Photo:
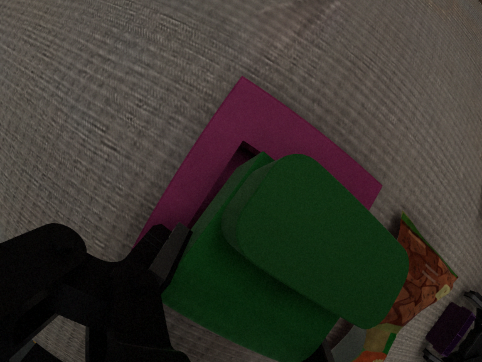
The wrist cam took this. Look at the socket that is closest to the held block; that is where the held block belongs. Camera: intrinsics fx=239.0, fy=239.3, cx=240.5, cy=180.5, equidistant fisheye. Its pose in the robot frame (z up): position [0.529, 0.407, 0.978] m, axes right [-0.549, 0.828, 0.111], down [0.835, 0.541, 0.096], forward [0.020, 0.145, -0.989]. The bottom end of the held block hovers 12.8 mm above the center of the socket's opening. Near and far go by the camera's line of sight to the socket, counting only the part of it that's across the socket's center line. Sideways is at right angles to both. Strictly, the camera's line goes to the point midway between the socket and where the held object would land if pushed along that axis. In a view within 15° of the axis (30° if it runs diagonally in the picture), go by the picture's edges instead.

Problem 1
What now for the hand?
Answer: Swing the held block's rear end 11 degrees left and 7 degrees away from the camera, pivoting on its leading end. Twist it 5 degrees counterclockwise, as seen from its rear end. Shift the held block 11.1 mm right and 7.4 mm towards the camera. Then guide it straight in.
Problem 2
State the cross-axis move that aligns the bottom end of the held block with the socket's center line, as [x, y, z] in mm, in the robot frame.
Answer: [-13.4, -0.5, 0.0]
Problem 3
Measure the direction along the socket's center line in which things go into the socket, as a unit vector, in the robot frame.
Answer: [0.00, 0.00, -1.00]
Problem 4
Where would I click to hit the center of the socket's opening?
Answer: [260, 229]
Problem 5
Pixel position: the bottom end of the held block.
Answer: [251, 260]
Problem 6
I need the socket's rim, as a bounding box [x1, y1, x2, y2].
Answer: [173, 139, 339, 300]
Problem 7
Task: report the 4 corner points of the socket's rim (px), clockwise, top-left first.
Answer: [243, 139], [339, 208], [274, 300], [173, 247]
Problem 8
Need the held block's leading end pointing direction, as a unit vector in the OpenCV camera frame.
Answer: [-0.24, 0.09, 0.97]
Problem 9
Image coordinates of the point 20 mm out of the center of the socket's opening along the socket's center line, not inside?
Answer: [269, 242]
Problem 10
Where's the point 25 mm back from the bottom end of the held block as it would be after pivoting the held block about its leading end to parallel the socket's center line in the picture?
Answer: [260, 287]
